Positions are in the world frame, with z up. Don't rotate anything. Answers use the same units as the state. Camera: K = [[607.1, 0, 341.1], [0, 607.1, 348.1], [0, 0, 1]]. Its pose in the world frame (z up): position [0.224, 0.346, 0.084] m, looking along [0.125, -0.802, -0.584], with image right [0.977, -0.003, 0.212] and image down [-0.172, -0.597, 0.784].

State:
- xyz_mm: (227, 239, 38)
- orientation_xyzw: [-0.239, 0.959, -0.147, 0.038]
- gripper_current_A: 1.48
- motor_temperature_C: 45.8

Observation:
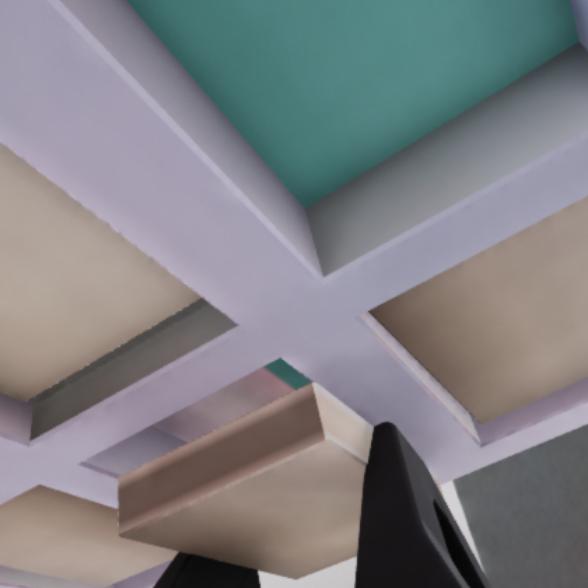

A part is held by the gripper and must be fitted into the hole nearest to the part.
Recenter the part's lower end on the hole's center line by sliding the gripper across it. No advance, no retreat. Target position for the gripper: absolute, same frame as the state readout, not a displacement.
(223, 237, 38)
